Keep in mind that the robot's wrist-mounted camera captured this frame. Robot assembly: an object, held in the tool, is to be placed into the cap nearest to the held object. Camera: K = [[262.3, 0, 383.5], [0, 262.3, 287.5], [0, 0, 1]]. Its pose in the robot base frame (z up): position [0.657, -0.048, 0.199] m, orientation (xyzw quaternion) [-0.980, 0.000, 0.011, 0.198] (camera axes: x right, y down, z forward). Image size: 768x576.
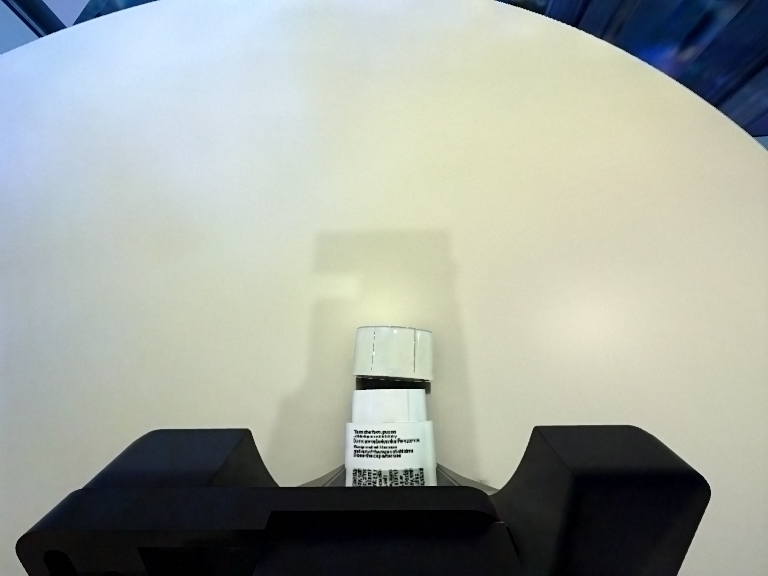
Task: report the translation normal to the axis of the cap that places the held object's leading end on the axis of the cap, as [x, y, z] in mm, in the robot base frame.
[1.6, -0.1, 1.8]

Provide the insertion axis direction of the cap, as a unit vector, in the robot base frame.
[0.06, 1.00, 0.00]

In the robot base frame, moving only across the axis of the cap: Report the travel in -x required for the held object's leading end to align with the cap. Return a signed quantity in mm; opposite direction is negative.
-2

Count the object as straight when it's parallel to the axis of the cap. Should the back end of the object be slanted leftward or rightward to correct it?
It should be slanted leftward.

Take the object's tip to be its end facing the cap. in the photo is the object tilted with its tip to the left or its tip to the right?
left

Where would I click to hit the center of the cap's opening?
(392, 378)

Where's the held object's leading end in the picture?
(388, 390)

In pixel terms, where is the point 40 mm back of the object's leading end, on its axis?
(391, 477)

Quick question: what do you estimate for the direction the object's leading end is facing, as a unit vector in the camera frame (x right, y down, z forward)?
[-0.02, -0.91, 0.42]

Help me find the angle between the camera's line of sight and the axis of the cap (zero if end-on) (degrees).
86.2 deg
